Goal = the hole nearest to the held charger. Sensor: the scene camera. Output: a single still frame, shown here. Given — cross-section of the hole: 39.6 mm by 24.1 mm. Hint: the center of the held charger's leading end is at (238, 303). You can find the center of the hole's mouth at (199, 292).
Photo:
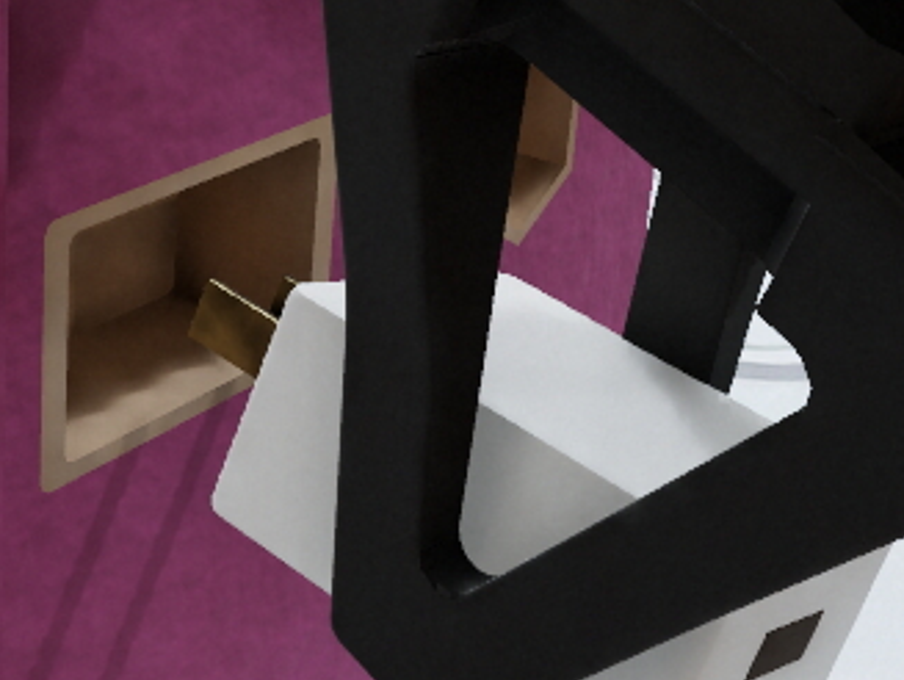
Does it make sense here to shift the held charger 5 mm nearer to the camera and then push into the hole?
No. Swing the held charger's tail end 10° toward the top of the picture, pivoting on its leading end. Roll it 15° anticlockwise, as seen from its tail end. Then make that move, and guide it straight in.
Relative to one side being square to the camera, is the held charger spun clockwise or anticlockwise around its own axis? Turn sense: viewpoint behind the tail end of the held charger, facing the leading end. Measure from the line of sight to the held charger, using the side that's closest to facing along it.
Anticlockwise
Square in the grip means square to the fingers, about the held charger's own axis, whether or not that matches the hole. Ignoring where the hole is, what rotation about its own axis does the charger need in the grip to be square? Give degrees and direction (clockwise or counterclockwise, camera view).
10° counterclockwise
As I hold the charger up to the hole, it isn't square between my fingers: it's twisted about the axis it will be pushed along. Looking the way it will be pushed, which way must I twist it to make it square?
Counterclockwise
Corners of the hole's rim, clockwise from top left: (69, 234), (321, 134), (307, 340), (64, 466)
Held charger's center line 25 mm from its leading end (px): (424, 420)
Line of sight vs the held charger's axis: 58°
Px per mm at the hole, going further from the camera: 5.6
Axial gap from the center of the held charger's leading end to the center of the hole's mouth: 1 mm
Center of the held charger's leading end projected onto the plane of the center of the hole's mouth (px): (226, 299)
